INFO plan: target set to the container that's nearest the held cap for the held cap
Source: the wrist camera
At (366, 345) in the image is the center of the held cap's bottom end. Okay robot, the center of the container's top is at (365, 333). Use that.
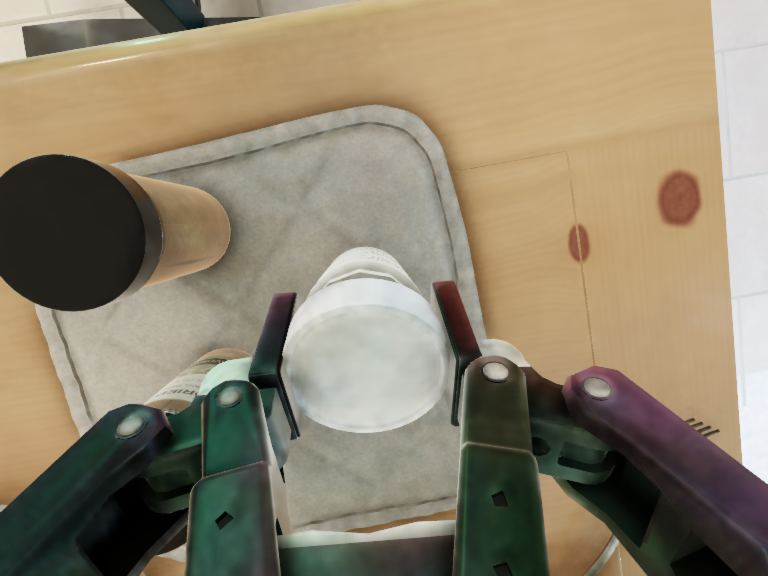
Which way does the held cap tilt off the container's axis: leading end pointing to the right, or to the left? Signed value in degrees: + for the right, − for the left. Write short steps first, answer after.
Leading end at (366, 345)
10 mm back along its center line: (366, 370)
If it were straight, that would be at (366, 356)
The difference has a component of 0.0 px to the left
At about 4.06 px/mm, that's 0.0 / 4.06 = 0.0 mm
Its rear end leans asin(0.0 / 10) = 0° that way
Answer: 0
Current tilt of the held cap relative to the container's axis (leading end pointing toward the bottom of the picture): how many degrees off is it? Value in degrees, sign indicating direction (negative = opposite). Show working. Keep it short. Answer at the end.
Leading end at (366, 345)
10 mm back along its center line: (366, 370)
If it were straight, that would be at (366, 356)
The difference has a component of 14.8 px toward the bottom of the picture
At about 3.91 px/mm, that's 14.8 / 3.91 = 3.8 mm
Its rear end leans asin(3.8 / 10) = 22° that way, so its leading end points toward the top of the picture
Answer: -22
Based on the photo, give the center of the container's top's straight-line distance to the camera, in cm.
12.8 cm
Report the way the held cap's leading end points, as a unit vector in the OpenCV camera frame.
[-0.05, -0.51, 0.86]
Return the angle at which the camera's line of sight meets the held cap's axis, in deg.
38
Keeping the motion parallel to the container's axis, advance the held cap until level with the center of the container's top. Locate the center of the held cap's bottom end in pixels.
(365, 334)
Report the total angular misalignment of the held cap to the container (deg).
22
